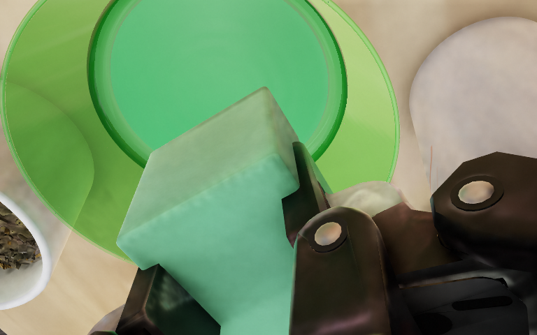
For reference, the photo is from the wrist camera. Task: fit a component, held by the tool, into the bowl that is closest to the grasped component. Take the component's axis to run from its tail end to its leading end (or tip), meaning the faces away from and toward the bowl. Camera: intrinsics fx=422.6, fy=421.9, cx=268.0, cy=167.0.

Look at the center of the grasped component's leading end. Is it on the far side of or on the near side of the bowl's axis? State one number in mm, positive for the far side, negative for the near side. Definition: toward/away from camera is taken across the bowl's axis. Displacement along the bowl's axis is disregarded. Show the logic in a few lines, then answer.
Leading end at [276, 215], bowl at [203, 160]
Gap along the axis ≈ 12.3 mm
Pushed straight in, it lands at [276, 189]
Its miss has a component of 20.4 px to the far side
Scale that way ≈ 2.45 px/mm
Offset = 20.4 / 2.45 = 8.3 mm
Answer: 8.3
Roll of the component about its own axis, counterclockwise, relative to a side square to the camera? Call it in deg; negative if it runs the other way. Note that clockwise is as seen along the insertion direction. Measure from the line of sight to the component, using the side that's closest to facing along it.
25
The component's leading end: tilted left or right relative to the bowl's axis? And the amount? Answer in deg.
Left, 3°
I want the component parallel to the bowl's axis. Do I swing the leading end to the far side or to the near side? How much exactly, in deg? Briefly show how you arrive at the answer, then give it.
If it were straight, the component would be seen about 44° from end-on
It's seen about 36° from end-on
Its tail end leans 44 - 36 = 8° to the near side, so its leading end points to the far side
Answer: Near side, 8°
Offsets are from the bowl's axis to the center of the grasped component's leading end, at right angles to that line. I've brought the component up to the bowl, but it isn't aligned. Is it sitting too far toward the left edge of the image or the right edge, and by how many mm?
The right edge, 24.0 mm
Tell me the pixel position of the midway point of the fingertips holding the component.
[245, 206]
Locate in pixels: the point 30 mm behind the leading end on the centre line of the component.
[284, 289]
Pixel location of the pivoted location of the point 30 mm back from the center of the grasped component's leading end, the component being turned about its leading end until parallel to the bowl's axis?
[275, 301]
